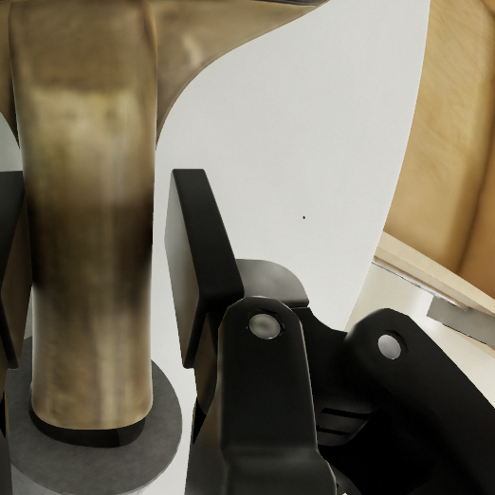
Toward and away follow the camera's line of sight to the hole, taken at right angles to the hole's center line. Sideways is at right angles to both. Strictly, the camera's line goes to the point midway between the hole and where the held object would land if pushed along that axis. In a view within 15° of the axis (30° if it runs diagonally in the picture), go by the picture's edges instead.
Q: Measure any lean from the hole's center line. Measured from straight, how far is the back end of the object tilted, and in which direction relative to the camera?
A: 5°, away from the camera
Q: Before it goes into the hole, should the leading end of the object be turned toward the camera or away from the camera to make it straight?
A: away
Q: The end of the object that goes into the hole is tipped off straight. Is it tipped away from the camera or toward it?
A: toward
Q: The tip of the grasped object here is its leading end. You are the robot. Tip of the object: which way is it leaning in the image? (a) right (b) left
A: a
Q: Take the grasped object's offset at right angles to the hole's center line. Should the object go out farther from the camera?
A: Yes
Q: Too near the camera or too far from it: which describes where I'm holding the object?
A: Too near the camera.
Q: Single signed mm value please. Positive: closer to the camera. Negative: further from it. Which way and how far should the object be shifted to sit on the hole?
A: -2
